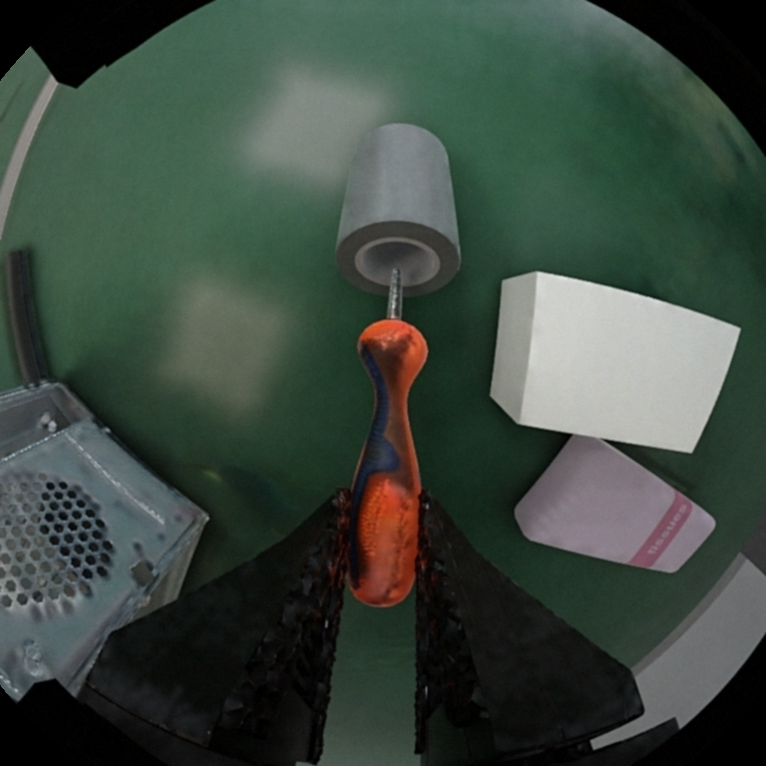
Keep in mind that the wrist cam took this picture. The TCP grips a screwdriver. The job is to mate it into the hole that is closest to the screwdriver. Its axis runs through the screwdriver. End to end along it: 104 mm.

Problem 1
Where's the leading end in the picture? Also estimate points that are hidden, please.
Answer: [397, 270]
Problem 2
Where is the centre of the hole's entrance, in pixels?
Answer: [397, 264]
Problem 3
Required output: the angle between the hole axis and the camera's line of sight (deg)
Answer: 51°
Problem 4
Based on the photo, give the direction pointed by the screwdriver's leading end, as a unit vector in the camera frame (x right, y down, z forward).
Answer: [0.05, -1.00, 0.06]
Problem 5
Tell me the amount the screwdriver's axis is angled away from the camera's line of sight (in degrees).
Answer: 67°
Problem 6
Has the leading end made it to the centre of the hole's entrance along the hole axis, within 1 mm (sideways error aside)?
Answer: yes
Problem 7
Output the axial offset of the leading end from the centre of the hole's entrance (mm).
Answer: 0.3 mm
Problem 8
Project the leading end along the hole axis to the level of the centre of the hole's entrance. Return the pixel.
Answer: [397, 269]
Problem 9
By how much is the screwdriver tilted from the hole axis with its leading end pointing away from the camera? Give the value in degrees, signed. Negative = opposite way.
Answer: -15
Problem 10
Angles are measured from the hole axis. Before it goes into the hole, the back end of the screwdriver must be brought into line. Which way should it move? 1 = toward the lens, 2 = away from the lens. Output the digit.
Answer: 1
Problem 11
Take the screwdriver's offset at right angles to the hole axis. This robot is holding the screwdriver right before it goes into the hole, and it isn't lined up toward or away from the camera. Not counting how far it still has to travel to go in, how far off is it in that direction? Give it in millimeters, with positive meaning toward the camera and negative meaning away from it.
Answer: -2.5 mm
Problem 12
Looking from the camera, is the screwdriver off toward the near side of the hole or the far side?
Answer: Far side
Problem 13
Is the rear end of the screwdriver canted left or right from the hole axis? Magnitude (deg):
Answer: left, 1°
